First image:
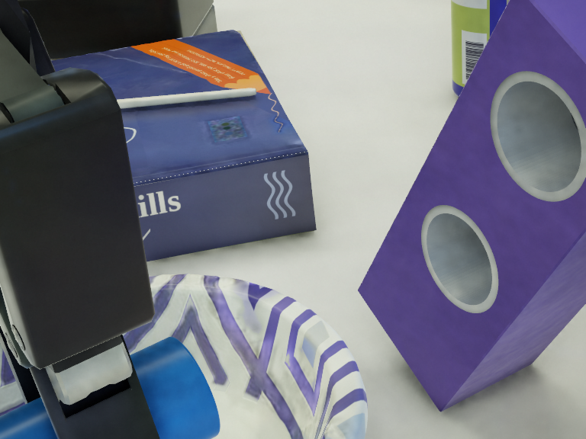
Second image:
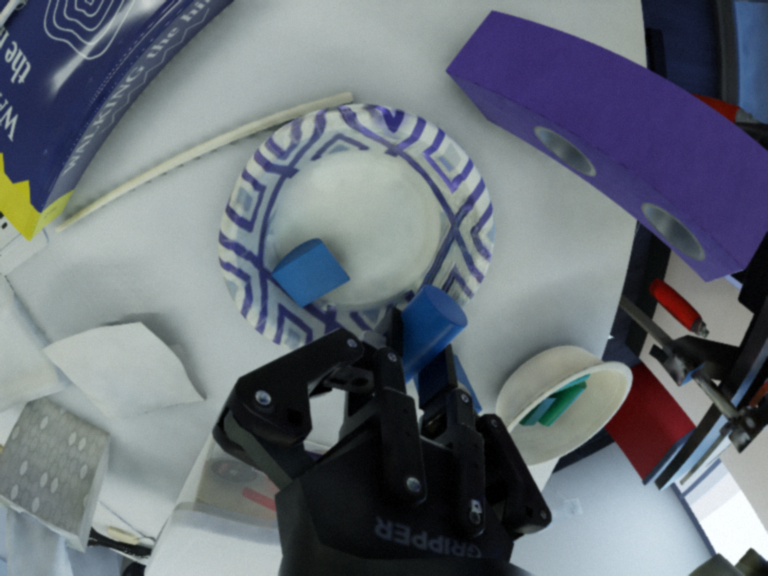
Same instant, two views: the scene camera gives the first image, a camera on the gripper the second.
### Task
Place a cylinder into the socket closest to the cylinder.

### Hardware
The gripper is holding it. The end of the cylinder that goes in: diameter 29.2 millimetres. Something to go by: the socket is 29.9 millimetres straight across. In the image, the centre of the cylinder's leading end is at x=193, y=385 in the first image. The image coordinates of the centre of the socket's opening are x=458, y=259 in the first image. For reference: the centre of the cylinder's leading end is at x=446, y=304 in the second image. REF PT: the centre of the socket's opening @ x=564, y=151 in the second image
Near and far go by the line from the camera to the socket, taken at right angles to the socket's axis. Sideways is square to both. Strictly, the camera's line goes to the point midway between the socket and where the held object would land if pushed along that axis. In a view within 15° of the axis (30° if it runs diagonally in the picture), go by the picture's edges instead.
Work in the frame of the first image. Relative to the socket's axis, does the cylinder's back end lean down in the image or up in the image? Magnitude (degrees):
Down, 2.6°

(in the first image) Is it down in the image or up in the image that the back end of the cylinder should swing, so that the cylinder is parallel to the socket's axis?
Up

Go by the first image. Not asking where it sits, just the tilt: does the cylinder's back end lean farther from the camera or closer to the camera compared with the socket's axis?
Farther

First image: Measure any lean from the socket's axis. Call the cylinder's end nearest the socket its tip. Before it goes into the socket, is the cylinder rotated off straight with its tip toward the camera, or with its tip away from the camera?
It's rotated with its tip toward the camera.
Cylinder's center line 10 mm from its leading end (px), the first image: x=160, y=402
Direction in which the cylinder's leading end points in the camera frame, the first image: [0.84, -0.38, 0.40]
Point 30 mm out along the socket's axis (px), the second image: x=527, y=201
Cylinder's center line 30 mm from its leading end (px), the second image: x=409, y=343
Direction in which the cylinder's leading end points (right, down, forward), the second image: [0.58, -0.70, -0.41]
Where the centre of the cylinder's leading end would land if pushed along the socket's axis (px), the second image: x=563, y=152
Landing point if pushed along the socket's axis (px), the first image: x=460, y=265

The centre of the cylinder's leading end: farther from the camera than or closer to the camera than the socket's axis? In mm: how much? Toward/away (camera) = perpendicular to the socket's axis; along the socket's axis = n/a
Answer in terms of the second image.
Farther, 2.0 mm

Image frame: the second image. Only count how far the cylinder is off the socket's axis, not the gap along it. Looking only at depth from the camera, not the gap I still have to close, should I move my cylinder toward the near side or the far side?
Toward the near side.
